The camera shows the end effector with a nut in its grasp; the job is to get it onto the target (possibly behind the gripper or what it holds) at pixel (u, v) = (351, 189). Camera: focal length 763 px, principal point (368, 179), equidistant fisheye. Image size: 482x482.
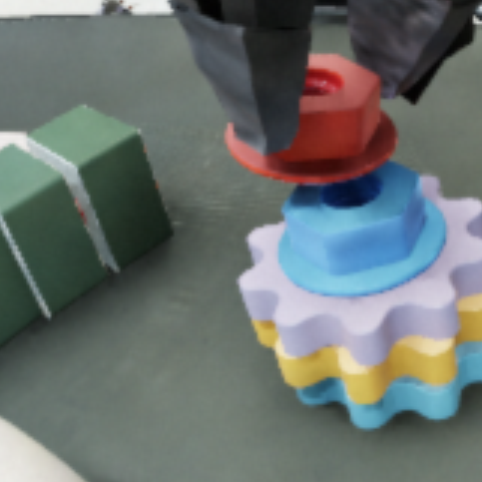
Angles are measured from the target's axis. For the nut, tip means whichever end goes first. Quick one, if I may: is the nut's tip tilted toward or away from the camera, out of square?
Away
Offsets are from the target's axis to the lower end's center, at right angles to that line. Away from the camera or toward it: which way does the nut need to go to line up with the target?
toward
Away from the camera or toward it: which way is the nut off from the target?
away
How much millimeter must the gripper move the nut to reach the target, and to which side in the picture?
5 mm to the right
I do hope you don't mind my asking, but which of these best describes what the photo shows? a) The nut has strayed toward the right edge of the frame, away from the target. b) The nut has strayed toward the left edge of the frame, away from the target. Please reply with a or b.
b
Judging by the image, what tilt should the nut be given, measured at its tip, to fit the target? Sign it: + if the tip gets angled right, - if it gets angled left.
12°
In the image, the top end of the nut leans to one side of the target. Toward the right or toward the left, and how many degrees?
Toward the right, 12°
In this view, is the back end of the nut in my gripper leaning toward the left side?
No
